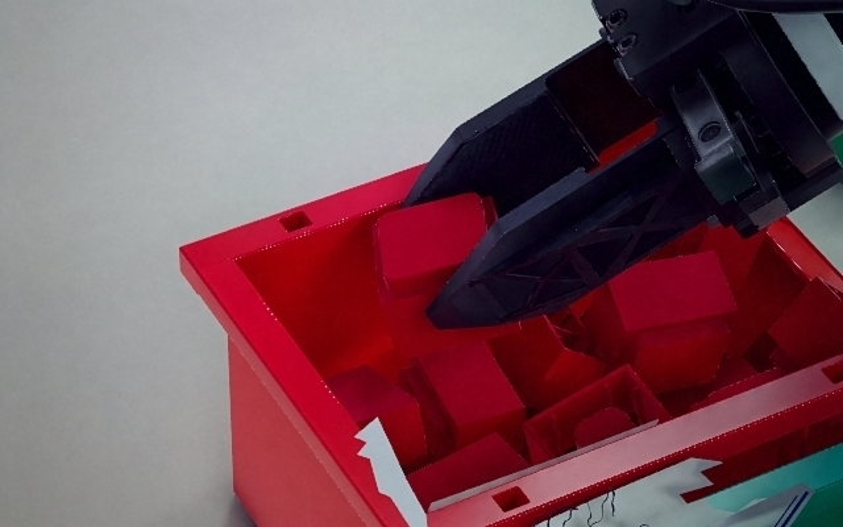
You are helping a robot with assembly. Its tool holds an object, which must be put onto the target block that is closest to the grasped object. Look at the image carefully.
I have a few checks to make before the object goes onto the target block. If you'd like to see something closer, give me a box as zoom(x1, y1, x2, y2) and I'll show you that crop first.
zoom(300, 210, 590, 500)
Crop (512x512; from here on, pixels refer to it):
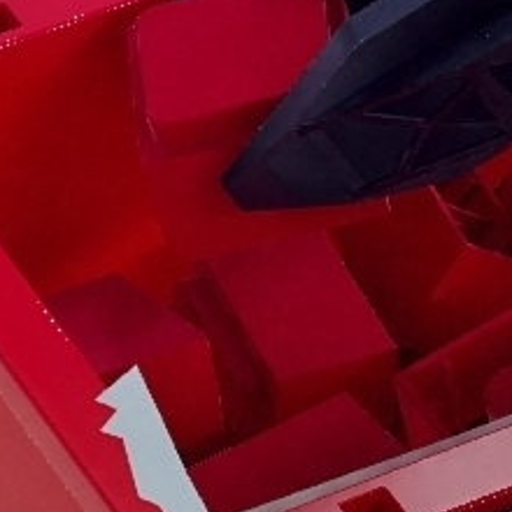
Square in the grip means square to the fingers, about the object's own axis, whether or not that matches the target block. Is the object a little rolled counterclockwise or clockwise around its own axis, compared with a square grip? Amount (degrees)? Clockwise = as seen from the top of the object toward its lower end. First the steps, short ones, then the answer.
Across its lower end, its midline runs from [165, 195] to [378, 143]
Square in the fingers, that would run from [167, 204] to [376, 134]
So it's rolled about 8° clockwise
Final answer: Clockwise, 8°
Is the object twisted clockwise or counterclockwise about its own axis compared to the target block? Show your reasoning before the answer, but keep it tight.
Across its lower end, its midline runs from [165, 195] to [378, 143]
Matched to the target block, that would run from [172, 214] to [370, 123]
So it's rolled about 17° clockwise
Final answer: Clockwise
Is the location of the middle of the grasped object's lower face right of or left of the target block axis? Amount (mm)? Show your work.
Lower end at [271, 169], target block at [294, 295]
Gap along the axis ≈ 24.9 mm
Pushed straight on, it lands at [268, 297]
Its miss has a component of 25.5 px left
Scale that way ≈ 7.01 px/mm
Offset = 25.5 / 7.01 = 3.6 mm
Final answer: Left, 3.6 mm
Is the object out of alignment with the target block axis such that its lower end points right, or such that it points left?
Right
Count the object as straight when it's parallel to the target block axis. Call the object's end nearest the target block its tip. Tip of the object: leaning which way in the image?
Right
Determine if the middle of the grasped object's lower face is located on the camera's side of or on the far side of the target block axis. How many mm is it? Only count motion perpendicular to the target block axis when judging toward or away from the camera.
Camera's side, 0.5 mm
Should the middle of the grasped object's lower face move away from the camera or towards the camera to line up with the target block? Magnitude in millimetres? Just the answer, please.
Away, 0.5 mm
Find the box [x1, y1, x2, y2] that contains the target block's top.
[191, 209, 399, 383]
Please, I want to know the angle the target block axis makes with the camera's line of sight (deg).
46°
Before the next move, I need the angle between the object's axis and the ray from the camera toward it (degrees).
50°
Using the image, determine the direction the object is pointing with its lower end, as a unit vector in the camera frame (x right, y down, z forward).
[0.24, 0.74, 0.63]
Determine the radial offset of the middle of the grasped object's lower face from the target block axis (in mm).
3.7 mm
